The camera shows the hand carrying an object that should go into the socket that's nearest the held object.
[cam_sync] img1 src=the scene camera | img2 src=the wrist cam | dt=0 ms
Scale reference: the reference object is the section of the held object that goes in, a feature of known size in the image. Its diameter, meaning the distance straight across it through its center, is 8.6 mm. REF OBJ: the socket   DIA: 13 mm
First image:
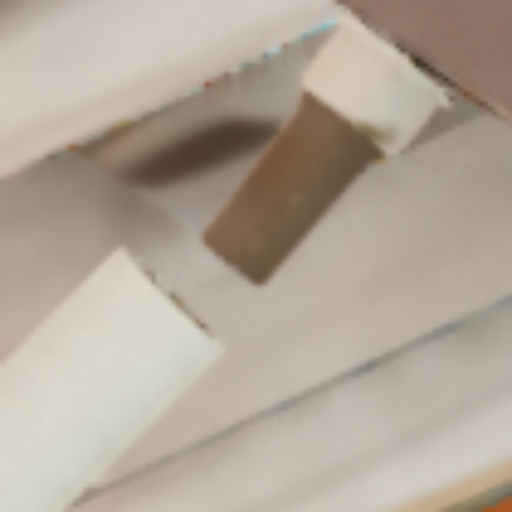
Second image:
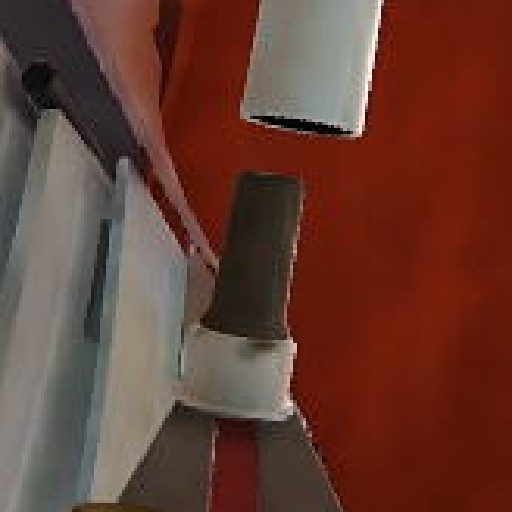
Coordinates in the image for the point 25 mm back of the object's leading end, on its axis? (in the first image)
[383, 74]
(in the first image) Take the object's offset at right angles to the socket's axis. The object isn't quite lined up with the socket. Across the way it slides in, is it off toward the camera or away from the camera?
away
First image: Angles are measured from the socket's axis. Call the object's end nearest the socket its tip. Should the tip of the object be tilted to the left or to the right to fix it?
The tip should be tilted to the left.
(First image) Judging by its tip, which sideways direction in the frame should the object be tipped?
Left
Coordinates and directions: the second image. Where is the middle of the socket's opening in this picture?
[300, 125]
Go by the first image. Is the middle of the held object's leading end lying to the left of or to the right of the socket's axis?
Right
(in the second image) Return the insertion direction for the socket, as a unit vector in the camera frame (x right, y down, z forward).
[0.16, -0.96, 0.21]
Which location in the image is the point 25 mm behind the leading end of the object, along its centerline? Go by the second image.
[235, 382]
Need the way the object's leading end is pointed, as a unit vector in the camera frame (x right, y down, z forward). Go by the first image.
[-0.62, 0.78, -0.07]
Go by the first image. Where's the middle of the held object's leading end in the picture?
[229, 264]
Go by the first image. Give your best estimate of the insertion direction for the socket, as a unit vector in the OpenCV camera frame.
[-0.70, 0.71, 0.03]
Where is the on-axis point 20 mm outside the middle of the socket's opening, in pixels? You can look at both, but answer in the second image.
[273, 291]
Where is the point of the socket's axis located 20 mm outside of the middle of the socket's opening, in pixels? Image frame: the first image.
[311, 158]
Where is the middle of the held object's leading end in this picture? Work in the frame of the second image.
[271, 174]
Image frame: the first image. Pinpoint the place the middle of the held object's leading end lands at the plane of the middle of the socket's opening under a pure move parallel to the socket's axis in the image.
[185, 309]
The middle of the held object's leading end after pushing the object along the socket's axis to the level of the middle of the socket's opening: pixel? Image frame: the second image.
[280, 122]
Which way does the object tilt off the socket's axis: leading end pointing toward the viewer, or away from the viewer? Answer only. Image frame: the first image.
Toward
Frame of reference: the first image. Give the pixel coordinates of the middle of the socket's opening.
[172, 298]
